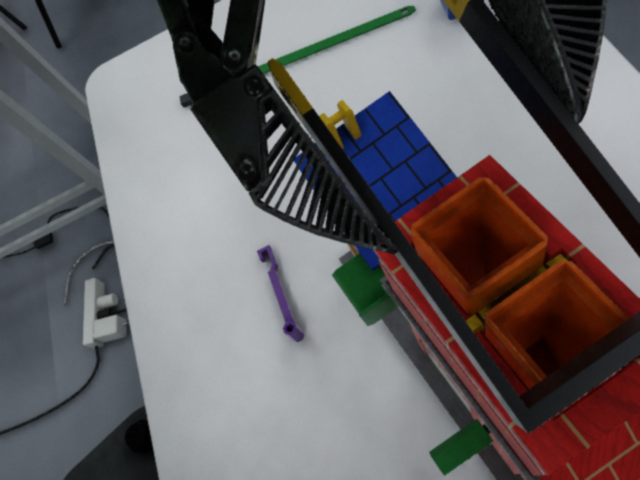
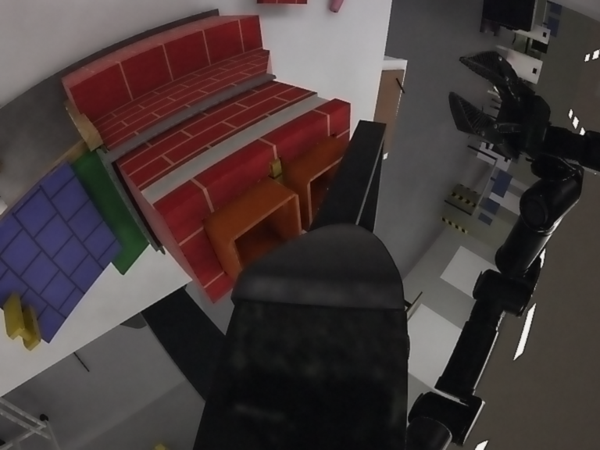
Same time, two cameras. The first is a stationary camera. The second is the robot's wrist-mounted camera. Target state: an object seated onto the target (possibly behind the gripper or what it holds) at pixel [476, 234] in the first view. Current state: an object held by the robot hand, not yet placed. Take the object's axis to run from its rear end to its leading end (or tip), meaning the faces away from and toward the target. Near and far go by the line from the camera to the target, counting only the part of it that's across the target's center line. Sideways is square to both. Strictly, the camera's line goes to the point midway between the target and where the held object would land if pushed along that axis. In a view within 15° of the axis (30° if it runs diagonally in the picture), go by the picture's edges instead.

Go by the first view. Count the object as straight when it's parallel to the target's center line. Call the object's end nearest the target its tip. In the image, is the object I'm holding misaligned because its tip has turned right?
No

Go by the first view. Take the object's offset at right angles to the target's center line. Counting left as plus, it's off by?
1.1 mm

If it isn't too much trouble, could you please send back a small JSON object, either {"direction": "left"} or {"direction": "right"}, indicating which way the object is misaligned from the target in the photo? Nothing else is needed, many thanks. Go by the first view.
{"direction": "left"}

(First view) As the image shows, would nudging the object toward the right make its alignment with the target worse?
No

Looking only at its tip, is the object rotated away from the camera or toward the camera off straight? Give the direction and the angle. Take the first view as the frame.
Away from the camera, 18.4°

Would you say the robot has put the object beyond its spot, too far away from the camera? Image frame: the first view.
Yes
